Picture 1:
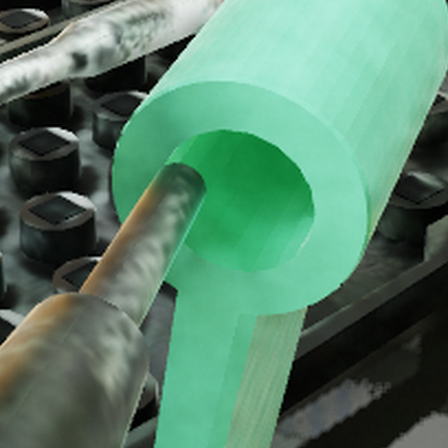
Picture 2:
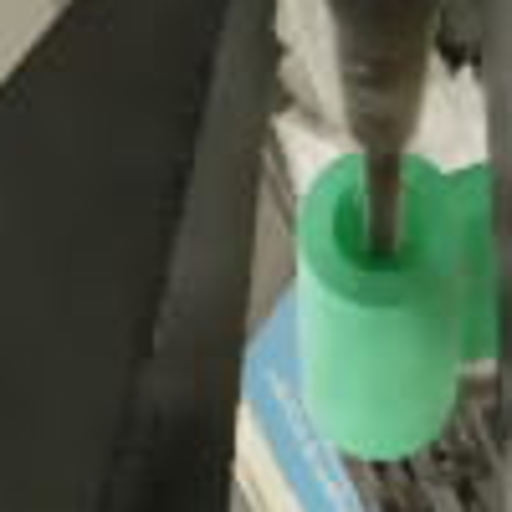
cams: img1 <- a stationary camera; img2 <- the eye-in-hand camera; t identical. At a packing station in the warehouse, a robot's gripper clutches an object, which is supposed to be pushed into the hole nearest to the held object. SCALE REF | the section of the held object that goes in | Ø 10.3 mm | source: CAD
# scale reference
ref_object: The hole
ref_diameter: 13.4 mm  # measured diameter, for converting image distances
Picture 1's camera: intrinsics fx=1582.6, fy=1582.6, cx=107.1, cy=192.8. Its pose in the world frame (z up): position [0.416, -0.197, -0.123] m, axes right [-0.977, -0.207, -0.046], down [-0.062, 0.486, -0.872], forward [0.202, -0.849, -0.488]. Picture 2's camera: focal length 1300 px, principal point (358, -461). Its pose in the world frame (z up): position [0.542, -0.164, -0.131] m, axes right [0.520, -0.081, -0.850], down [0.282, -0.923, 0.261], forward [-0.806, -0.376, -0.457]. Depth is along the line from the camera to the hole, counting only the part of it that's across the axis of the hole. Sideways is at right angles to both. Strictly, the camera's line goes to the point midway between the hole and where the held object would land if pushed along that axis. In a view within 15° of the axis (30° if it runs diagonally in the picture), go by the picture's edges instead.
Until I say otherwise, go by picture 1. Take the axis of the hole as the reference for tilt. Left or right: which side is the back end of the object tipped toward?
Right
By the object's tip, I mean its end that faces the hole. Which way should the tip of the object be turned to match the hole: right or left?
Right
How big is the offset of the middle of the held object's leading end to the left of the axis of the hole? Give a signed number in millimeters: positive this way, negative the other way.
4.5
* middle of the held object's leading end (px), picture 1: (180, 186)
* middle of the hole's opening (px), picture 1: (236, 202)
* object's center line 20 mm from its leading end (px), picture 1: (100, 324)
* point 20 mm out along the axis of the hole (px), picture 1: (154, 333)
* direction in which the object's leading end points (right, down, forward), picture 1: [0.32, -0.49, 0.81]
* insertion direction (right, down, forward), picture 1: [0.36, -0.47, 0.81]
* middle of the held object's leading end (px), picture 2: (382, 243)
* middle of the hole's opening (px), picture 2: (381, 222)
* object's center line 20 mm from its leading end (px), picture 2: (382, 135)
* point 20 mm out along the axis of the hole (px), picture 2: (383, 123)
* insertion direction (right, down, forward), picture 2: [0.00, 0.87, 0.50]
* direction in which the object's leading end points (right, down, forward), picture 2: [0.01, 0.89, 0.46]
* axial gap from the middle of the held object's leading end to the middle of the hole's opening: 2.9 mm
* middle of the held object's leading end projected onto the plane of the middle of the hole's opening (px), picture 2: (382, 256)
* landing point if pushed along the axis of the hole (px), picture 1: (191, 170)
